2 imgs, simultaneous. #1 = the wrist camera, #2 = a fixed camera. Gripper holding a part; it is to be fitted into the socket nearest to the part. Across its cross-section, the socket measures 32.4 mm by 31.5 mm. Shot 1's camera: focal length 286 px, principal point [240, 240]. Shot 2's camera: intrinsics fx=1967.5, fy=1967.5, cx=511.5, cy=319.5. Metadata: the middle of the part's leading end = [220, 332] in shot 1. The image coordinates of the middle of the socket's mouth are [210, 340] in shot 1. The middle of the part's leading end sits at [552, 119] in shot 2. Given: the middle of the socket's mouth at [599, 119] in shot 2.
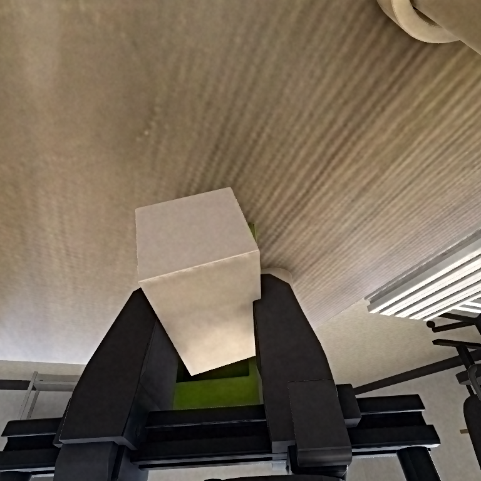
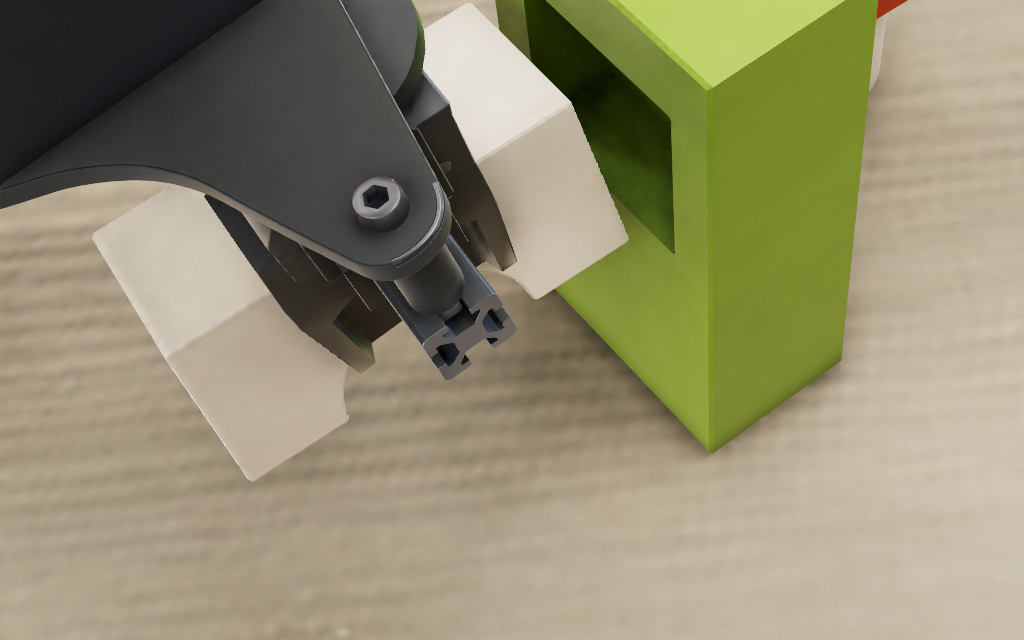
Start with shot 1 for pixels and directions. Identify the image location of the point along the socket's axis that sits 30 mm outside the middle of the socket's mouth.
[190, 313]
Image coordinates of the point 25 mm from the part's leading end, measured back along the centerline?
[211, 301]
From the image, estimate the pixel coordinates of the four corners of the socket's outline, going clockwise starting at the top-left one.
[177, 311], [244, 303], [249, 375], [171, 383]
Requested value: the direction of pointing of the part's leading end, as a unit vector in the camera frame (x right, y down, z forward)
[0.07, 0.69, 0.72]
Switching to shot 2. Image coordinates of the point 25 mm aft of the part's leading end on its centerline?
[404, 213]
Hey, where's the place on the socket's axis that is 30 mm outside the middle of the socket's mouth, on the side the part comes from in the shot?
[425, 232]
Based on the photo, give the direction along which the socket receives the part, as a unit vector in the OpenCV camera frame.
[0.80, -0.54, 0.26]
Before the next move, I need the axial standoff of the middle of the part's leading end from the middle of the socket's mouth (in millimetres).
4.4 mm
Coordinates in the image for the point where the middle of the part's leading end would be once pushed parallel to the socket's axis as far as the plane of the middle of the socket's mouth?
[577, 103]
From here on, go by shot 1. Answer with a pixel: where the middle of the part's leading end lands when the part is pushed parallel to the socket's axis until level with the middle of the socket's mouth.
[222, 336]
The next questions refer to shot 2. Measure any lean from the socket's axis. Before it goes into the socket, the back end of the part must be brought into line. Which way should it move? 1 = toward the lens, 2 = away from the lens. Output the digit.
1
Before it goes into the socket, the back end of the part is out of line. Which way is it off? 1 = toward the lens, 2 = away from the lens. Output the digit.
2
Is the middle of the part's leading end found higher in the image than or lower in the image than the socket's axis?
Higher
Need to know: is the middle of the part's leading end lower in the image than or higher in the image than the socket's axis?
Higher
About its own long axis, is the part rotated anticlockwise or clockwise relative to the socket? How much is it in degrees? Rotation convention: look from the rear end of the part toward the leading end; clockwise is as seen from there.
Anticlockwise, 13.7°
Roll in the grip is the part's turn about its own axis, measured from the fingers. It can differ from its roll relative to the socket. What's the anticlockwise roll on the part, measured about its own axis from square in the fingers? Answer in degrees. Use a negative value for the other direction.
13.7
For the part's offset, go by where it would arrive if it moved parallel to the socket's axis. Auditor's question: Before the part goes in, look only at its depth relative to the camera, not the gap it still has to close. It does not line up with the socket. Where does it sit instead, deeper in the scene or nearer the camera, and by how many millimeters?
Deeper in the scene, 4.0 mm
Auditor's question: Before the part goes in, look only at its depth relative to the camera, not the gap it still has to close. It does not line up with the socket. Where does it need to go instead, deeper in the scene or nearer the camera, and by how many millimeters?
Nearer the camera, 4.0 mm
